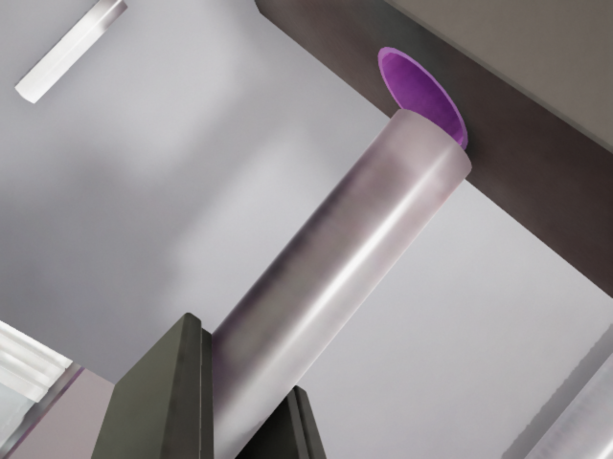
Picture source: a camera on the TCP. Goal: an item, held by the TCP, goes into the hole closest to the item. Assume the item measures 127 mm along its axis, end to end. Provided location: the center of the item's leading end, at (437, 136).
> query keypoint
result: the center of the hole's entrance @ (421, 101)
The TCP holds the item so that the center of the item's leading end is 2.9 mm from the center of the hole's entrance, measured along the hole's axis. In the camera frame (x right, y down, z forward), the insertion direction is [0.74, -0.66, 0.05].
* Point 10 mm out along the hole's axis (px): (387, 131)
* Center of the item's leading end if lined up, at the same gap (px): (411, 110)
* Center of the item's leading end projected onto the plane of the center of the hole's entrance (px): (447, 127)

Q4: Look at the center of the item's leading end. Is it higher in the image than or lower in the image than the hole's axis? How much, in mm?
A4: Lower, 8.0 mm

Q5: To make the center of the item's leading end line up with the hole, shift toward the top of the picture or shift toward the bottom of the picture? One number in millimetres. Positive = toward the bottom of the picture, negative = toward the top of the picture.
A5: -8.0

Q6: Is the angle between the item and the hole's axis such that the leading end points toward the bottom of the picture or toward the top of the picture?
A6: Up

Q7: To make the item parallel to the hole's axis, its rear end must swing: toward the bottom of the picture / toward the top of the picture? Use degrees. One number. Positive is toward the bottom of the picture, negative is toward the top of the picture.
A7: -9

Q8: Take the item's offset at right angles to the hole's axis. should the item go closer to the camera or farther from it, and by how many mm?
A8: farther from the camera, 1.2 mm

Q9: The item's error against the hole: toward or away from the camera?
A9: Toward
